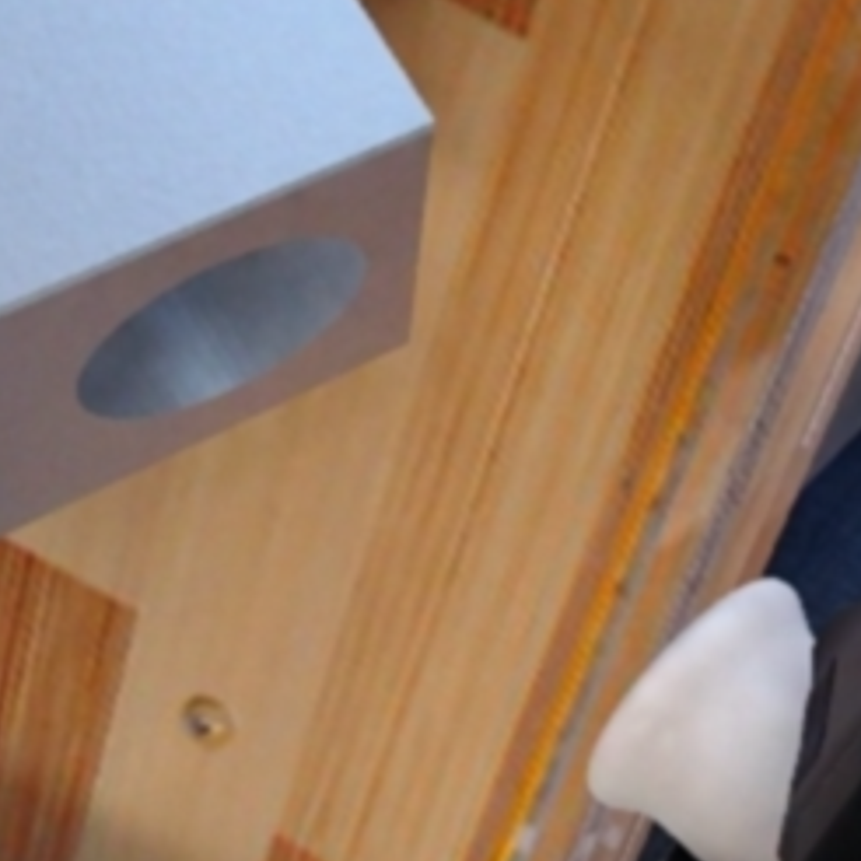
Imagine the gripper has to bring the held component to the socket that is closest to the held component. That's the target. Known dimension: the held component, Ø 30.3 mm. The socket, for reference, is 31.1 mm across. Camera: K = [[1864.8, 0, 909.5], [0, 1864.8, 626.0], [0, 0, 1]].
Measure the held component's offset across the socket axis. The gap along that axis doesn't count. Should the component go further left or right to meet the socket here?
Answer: left
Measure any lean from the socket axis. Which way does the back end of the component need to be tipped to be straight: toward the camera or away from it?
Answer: The back end needs to be tipped away from the camera.
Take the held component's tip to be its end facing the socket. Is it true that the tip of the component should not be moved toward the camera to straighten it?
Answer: No
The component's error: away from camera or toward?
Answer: Away from the camera.
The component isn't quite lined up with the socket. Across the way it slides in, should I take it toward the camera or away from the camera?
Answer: toward
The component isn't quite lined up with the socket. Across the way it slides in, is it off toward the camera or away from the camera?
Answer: away
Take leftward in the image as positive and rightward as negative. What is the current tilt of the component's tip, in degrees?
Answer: 15°
